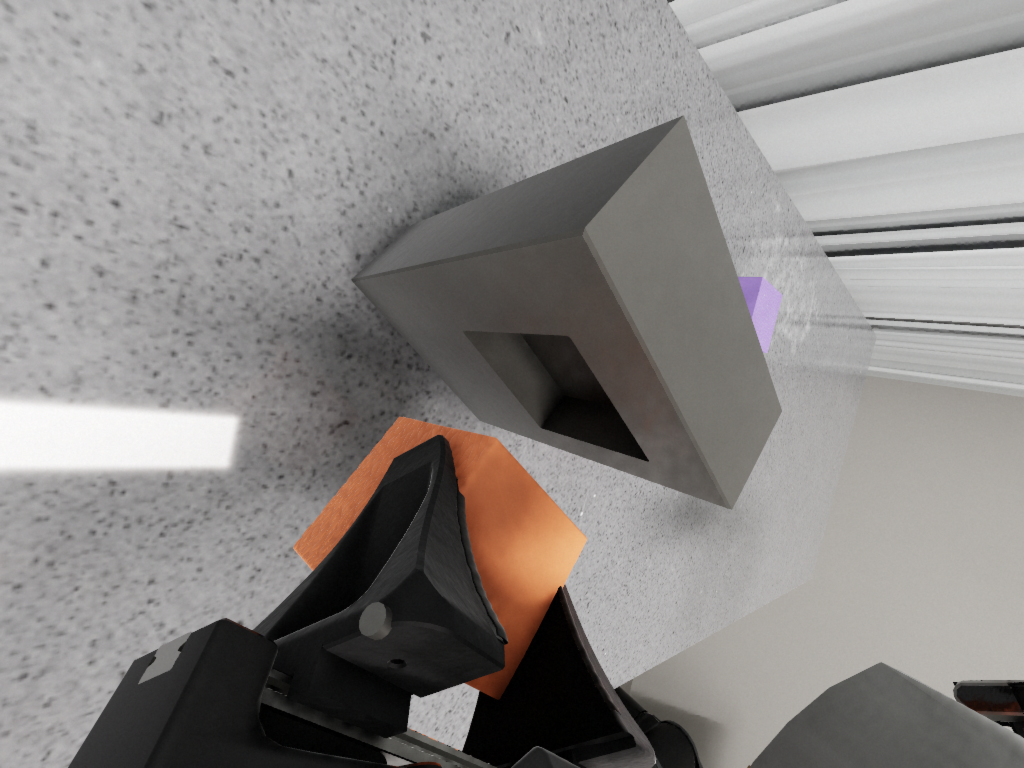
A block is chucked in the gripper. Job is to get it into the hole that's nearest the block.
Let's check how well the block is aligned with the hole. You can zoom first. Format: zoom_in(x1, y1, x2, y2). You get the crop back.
zoom_in(320, 180, 720, 580)
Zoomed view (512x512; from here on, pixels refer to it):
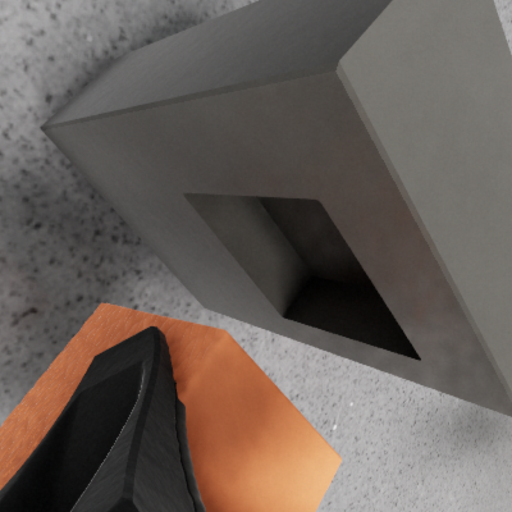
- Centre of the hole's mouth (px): (296, 272)
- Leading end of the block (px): (218, 376)
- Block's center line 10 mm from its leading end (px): (200, 405)
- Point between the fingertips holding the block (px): (204, 416)
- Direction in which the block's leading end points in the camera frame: [0.52, -0.74, 0.42]
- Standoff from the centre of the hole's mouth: 38.2 mm
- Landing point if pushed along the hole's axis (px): (290, 282)
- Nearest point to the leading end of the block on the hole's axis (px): (220, 372)

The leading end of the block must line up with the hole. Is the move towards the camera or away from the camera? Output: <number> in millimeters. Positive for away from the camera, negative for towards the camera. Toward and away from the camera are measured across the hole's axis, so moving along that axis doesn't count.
-9.0

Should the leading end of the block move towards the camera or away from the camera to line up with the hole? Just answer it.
Towards

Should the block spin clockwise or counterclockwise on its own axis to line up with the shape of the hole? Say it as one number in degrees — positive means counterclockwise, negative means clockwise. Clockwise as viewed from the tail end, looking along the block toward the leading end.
+1

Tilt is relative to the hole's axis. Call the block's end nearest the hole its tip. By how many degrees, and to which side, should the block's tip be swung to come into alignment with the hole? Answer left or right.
4 degrees, right

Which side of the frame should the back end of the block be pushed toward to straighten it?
Left

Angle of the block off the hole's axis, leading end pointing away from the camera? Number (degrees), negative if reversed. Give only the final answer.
+5
